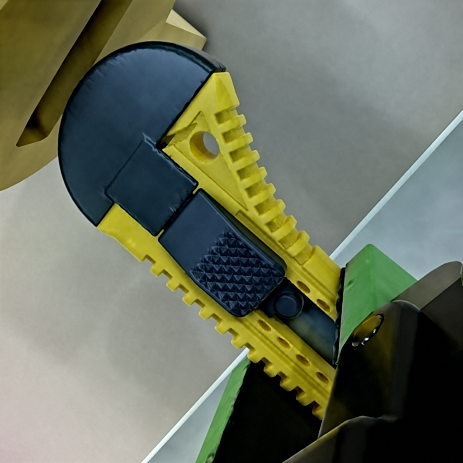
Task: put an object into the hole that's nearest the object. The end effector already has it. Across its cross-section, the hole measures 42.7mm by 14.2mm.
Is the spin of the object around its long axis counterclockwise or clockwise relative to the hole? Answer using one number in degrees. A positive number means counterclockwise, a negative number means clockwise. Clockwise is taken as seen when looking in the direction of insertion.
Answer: -1
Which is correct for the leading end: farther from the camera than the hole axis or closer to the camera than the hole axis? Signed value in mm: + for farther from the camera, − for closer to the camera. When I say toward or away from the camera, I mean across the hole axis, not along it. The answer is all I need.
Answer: -9
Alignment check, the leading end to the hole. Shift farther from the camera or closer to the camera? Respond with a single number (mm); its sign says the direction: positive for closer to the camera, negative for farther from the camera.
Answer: -9
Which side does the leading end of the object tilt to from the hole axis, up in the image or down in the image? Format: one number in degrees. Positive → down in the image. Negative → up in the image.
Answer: -1
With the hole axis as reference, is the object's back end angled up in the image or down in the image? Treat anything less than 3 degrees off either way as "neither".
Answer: neither
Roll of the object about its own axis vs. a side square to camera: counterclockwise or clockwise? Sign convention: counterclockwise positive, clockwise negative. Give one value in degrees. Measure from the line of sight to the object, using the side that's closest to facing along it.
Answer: 20
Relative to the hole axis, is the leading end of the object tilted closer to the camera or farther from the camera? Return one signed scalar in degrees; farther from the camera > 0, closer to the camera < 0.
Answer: 1
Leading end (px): (85, 85)
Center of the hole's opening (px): (78, 64)
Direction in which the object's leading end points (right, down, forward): [-0.75, -0.66, 0.00]
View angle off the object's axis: 70 degrees
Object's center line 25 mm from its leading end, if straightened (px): (185, 169)
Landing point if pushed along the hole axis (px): (57, 62)
